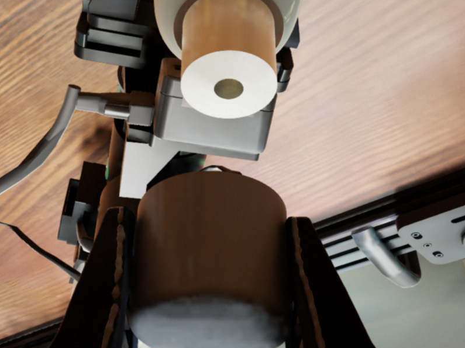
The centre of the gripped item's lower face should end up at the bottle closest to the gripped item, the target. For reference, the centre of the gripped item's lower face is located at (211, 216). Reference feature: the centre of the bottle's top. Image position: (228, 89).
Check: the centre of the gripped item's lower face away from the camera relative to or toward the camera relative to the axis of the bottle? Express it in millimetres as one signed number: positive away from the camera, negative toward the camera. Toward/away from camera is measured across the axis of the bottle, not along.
-6

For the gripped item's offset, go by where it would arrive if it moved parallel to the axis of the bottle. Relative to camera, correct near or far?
Far

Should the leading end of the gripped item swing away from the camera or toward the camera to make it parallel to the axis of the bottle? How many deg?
1.3° toward

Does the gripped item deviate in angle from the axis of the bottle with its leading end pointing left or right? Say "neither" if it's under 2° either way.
neither

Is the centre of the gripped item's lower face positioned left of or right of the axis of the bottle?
left

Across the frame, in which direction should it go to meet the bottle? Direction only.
right
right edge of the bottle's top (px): (277, 89)
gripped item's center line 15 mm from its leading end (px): (210, 278)
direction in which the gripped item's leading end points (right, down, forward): [0.05, -0.75, 0.66]
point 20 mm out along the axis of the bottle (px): (229, 146)
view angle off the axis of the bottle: 45.7°
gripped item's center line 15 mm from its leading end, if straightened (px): (210, 279)
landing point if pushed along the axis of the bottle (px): (214, 73)
